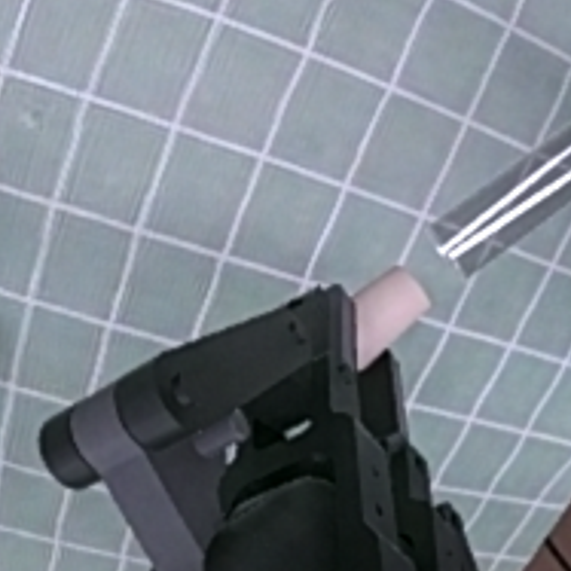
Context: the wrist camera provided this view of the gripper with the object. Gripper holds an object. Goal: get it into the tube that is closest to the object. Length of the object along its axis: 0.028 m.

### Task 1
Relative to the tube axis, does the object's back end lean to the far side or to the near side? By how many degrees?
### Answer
near side, 6.8 degrees
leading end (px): (414, 284)
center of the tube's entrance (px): (443, 255)
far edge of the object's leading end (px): (411, 286)
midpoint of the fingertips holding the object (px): (338, 350)
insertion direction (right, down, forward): [0.81, -0.59, -0.02]
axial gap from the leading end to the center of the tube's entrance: 11.7 mm
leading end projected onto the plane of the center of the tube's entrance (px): (447, 260)
